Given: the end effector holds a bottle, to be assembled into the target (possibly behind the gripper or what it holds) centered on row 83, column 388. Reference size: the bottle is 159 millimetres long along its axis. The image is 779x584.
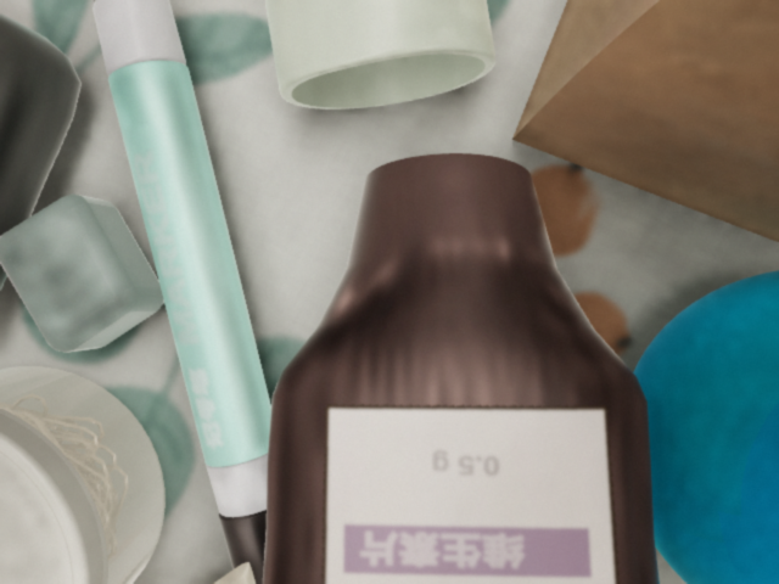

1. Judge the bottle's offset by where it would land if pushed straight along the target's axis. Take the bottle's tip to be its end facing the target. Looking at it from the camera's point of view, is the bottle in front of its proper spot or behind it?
behind

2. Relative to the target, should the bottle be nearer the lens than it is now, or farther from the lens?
Nearer

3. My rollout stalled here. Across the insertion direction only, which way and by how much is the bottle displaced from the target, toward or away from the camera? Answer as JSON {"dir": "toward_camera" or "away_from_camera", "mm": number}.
{"dir": "away_from_camera", "mm": 5.0}

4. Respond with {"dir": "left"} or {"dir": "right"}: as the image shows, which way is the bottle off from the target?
{"dir": "right"}

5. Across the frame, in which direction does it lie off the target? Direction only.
right

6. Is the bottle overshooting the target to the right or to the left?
right

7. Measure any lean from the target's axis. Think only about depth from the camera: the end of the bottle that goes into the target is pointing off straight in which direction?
Away from the camera

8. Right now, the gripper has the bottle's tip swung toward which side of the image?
Right

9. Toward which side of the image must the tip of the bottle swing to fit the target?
Left

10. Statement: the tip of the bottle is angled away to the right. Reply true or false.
true
